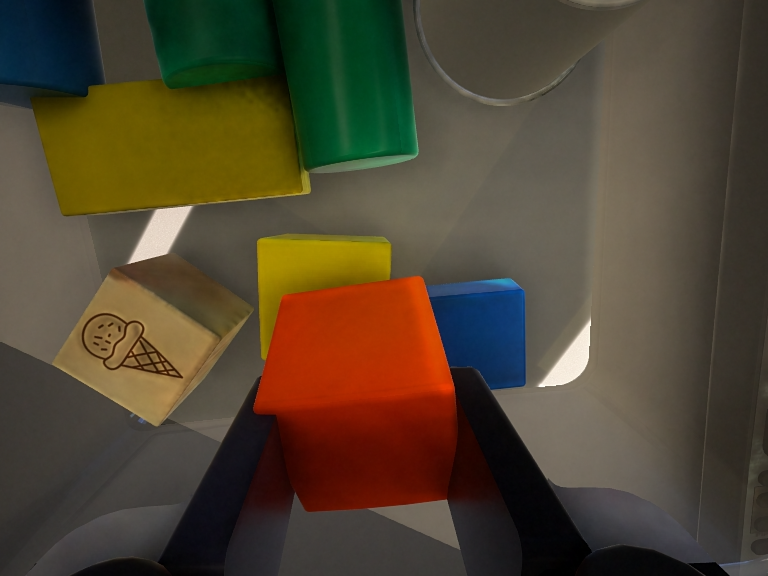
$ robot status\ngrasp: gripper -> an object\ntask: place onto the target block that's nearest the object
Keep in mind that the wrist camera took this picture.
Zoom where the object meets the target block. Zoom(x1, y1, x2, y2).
zoom(170, 166, 580, 576)
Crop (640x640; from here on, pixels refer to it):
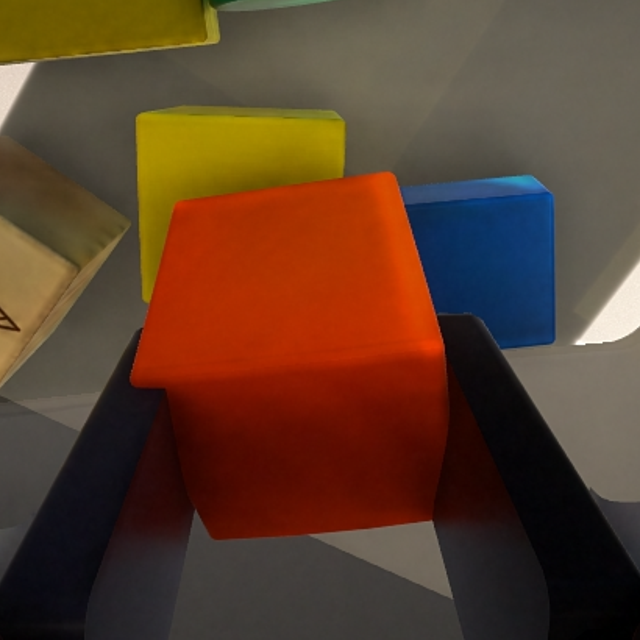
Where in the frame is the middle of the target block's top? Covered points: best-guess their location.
[239, 216]
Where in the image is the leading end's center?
[303, 271]
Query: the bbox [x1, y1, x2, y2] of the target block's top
[133, 112, 346, 312]
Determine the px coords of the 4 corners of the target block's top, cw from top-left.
[133, 112], [346, 121], [337, 312], [138, 306]
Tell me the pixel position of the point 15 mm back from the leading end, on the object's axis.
[302, 354]
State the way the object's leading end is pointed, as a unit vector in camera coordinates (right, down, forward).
[-0.03, -0.55, 0.83]
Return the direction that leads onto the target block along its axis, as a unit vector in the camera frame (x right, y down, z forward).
[-0.04, -0.21, 0.98]
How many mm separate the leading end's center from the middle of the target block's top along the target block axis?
7 mm
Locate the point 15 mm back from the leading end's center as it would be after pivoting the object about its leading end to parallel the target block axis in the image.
[302, 315]
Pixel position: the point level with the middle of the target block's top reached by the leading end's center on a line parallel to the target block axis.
[304, 254]
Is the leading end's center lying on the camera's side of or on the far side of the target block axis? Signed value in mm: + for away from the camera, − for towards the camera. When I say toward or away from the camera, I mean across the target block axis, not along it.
+4
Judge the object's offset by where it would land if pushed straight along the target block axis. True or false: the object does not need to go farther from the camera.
True
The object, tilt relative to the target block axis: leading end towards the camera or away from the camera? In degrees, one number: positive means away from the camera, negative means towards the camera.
-21
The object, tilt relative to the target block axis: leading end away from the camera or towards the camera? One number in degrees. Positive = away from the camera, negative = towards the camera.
-21
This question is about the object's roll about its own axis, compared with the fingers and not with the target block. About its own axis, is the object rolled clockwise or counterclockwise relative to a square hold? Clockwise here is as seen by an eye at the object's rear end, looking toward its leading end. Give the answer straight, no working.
Counterclockwise
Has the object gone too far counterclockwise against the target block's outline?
Yes
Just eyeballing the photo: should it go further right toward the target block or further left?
It should go further left.
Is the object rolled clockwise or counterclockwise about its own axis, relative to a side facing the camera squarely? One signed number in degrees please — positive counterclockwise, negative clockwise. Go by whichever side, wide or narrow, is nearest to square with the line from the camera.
+11
